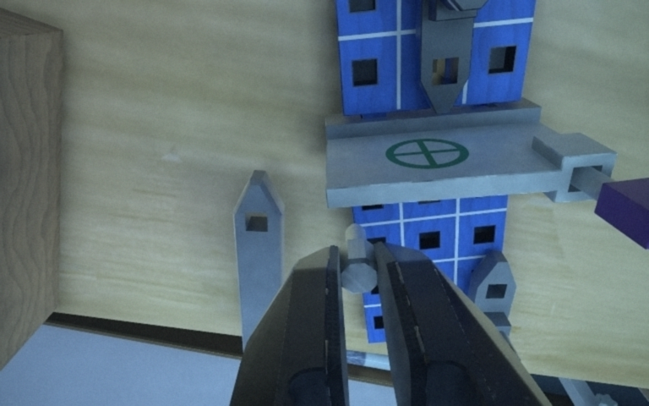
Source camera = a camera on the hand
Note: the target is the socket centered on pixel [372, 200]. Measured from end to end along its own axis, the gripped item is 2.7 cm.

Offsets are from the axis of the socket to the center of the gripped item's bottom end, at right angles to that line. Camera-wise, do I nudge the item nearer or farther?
farther

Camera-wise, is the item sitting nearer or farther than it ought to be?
nearer

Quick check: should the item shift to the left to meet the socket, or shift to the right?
It should shift to the right.

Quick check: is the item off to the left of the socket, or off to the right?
It's off to the left.

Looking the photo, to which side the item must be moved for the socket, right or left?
Right

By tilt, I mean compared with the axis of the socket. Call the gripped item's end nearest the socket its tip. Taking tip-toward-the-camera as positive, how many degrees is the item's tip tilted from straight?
-5 degrees
